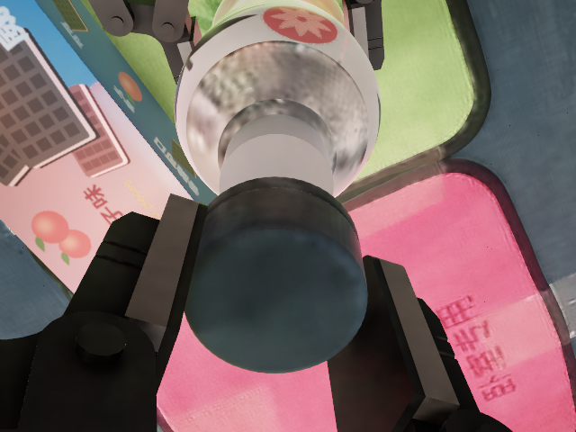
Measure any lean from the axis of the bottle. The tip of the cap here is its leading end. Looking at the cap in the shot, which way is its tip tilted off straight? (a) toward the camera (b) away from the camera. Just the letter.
a
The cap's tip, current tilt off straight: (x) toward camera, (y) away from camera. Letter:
x
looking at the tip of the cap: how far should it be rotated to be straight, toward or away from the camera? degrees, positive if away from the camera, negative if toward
+3°
